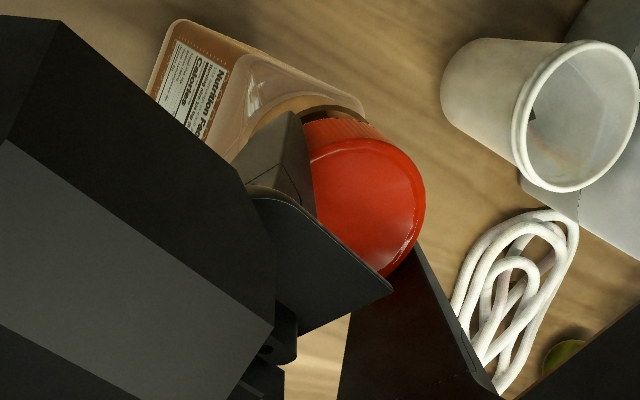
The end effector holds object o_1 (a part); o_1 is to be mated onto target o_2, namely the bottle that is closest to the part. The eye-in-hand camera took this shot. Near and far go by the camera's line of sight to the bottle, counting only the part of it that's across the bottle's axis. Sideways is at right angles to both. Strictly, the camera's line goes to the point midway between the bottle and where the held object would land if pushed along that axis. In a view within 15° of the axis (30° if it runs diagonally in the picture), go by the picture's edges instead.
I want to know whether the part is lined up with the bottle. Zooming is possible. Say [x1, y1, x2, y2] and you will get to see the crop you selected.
[160, 50, 440, 330]
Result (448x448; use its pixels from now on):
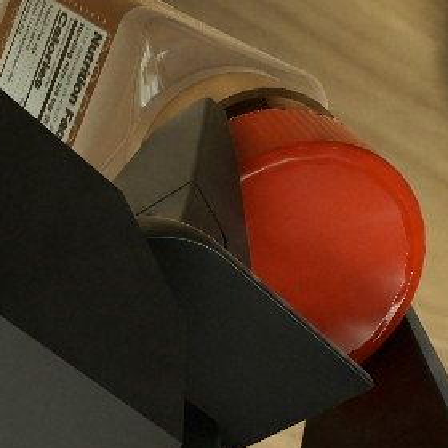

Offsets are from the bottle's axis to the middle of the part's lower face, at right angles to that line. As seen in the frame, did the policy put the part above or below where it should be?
Below

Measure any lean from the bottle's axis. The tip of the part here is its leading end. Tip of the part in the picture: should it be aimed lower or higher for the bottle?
lower

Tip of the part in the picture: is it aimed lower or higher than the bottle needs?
higher

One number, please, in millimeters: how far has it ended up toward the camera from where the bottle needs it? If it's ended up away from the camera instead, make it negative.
+1.6 mm
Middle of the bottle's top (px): (261, 193)
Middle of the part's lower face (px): (263, 236)
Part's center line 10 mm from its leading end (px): (287, 265)
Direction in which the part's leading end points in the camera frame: [-0.36, -0.44, 0.82]
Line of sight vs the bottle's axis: 33.6°
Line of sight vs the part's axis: 34.7°
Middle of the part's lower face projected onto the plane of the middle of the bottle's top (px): (235, 214)
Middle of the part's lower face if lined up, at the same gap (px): (290, 214)
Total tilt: 6.8°
